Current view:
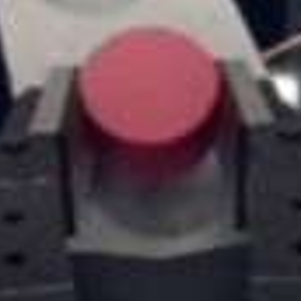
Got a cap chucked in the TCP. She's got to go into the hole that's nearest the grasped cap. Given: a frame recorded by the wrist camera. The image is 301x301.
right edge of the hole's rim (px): (241, 159)
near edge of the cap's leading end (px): (153, 183)
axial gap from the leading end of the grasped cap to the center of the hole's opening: 10.9 mm
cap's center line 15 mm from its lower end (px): (149, 84)
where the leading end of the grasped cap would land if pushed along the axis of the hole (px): (151, 142)
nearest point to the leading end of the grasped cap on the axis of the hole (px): (162, 142)

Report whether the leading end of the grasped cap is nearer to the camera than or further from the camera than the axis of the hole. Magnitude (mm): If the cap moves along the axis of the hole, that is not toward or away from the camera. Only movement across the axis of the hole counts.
further, 5.9 mm

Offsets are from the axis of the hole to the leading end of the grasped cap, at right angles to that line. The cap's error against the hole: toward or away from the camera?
Away
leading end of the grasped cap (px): (150, 119)
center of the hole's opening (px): (163, 164)
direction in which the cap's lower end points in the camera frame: [0.01, 0.61, 0.79]
